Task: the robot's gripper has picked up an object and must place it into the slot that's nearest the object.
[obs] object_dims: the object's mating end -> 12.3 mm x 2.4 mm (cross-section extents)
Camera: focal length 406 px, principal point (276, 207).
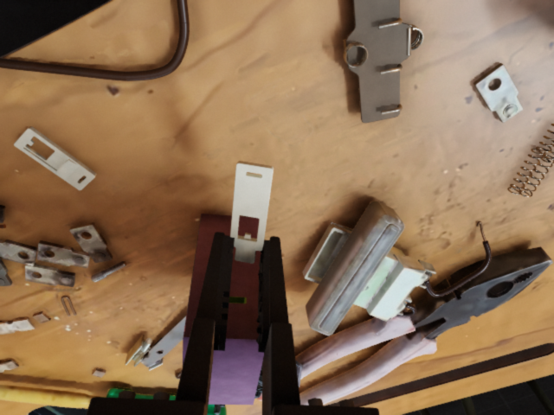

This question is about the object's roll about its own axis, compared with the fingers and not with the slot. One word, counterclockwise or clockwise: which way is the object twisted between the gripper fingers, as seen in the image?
clockwise

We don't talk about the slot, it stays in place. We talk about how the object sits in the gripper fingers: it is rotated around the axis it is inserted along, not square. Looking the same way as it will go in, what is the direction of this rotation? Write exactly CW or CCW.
CW

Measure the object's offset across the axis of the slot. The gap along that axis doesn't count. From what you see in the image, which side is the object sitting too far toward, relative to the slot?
The right

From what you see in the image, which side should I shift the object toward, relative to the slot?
The left

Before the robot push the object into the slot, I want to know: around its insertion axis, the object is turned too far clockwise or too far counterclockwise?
Too far clockwise

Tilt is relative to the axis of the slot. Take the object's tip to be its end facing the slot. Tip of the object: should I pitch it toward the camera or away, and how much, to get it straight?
Away, 8°

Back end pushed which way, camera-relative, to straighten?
Toward the camera.

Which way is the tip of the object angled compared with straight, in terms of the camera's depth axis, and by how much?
Toward the camera, 8°
